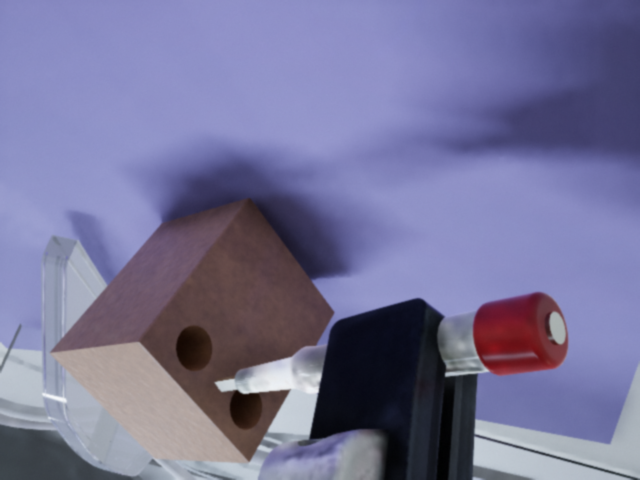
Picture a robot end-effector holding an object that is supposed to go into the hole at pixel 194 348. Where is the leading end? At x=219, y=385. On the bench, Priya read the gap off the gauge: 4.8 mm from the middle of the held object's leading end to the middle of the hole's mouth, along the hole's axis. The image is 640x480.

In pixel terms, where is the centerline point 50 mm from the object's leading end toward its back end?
x=395, y=355

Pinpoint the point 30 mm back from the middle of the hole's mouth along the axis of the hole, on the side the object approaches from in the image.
x=289, y=338

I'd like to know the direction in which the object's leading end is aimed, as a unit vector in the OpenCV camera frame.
[-0.72, 0.23, 0.65]

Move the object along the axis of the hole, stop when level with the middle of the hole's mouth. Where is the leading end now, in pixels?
x=205, y=386

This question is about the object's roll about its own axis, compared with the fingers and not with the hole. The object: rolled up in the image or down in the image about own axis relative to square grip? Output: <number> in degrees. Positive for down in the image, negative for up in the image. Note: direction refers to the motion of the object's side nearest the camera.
-25

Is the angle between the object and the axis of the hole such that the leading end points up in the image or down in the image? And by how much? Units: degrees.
Down, 4°

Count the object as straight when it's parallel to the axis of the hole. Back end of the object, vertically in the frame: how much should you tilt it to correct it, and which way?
4°, down

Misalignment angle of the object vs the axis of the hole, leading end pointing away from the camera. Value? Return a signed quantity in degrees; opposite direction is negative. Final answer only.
1

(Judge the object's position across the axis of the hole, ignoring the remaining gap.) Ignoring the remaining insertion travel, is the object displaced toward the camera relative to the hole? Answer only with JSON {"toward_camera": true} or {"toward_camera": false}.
{"toward_camera": false}

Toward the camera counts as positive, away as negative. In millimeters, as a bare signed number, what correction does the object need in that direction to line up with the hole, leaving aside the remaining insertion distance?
2.5

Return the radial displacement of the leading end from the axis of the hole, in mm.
9.0 mm
